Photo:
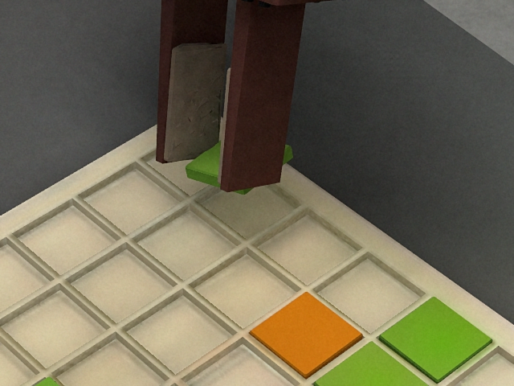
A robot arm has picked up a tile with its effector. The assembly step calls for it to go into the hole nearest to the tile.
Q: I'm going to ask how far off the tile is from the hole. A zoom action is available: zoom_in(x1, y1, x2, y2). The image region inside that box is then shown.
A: zoom_in(160, 110, 360, 310)
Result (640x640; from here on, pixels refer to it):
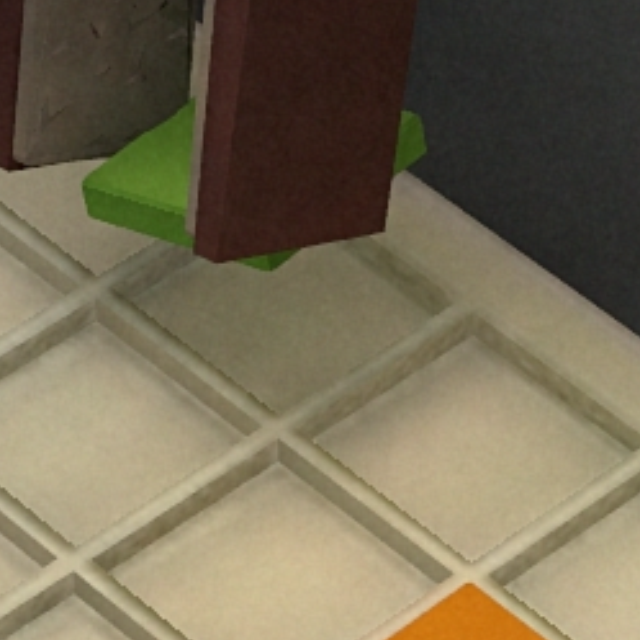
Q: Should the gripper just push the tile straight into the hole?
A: No. Tilt the tile's rear end 10° to the right and 12° nearer to the camera, pivoting on its leading end. Turn it 9° clockwise, as seen from its rear end. Shift the tile 3 mm to the right and 3 mm further from the camera. Then guide it straight in.
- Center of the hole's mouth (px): (285, 294)
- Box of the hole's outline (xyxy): [111, 174, 459, 418]
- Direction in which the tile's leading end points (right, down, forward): [0.17, 0.84, 0.52]
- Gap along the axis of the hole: 19 mm
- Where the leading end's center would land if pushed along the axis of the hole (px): (257, 314)
